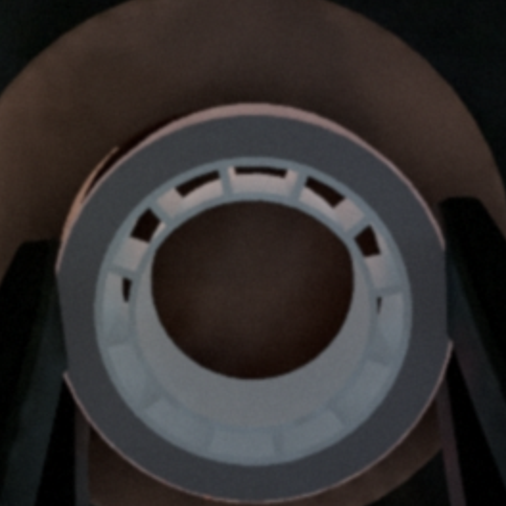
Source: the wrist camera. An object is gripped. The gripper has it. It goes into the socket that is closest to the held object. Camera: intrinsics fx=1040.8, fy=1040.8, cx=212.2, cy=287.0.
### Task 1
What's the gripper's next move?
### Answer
Move the object 3 mm left and 2 mm down in the image. Then push it straight in.
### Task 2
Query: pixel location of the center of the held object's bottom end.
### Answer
[252, 282]
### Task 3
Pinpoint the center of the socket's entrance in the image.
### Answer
[227, 279]
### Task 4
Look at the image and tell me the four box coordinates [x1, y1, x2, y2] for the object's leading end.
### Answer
[76, 103, 429, 448]
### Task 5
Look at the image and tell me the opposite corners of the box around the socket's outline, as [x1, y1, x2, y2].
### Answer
[58, 107, 398, 439]
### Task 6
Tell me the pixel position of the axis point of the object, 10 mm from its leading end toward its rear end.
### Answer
[252, 301]
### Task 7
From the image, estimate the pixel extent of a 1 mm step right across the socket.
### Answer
7.4
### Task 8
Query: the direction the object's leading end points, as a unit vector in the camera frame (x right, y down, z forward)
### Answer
[0.04, -0.22, 0.98]
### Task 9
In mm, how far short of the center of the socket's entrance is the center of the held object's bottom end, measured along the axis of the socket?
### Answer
Can't tell exactly when looking along the axis: about 4 to 19 mm. A look from the side would settle it.
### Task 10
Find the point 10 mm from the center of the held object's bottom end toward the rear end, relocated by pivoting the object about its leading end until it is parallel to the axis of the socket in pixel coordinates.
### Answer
[252, 301]
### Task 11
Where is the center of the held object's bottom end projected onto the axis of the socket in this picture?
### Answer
[225, 297]
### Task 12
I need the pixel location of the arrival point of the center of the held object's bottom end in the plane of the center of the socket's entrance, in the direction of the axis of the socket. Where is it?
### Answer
[251, 265]
